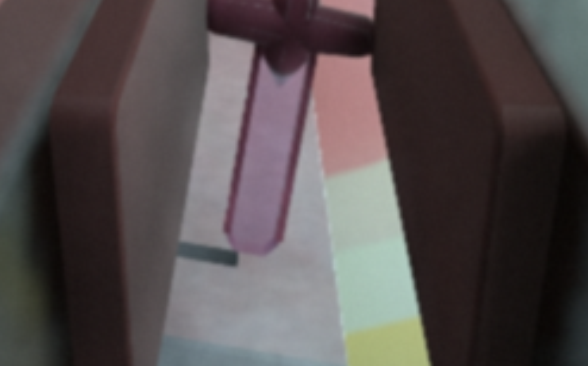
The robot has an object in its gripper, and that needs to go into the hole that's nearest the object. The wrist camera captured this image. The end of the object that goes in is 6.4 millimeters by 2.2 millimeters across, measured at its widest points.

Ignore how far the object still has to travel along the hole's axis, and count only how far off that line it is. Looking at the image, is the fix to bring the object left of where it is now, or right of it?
The fix is to bring it left.
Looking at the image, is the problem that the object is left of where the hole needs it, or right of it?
It's right of it.
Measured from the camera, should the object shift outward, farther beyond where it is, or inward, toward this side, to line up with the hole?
Outward
